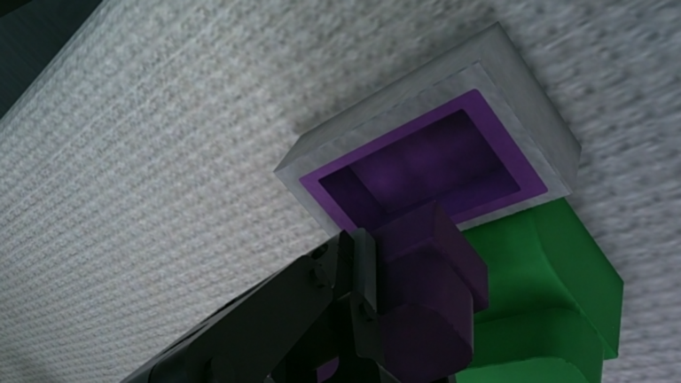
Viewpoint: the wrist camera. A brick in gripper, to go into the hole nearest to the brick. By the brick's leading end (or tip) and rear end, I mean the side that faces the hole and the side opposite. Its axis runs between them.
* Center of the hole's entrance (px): [411, 184]
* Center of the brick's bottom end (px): [380, 272]
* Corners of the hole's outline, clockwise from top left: [316, 180], [462, 107], [522, 190], [372, 244]
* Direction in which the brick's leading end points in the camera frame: [0.17, -0.55, 0.82]
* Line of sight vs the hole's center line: 42°
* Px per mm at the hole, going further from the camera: 2.2
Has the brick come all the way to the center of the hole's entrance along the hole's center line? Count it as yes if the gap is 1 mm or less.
No
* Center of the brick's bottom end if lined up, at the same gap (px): [384, 239]
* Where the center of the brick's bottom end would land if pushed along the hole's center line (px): [406, 217]
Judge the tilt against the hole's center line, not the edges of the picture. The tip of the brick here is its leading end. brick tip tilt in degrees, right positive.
-10
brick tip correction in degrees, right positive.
10
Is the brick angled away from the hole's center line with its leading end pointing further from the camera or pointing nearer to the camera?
Further
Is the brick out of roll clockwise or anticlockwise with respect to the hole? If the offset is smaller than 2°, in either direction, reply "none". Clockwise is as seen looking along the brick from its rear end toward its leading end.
none
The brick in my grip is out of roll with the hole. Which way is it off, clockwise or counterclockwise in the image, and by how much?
Clockwise, by 2°.
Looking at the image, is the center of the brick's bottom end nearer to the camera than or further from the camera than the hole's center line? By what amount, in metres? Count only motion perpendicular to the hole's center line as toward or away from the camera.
Further, 0.015 m
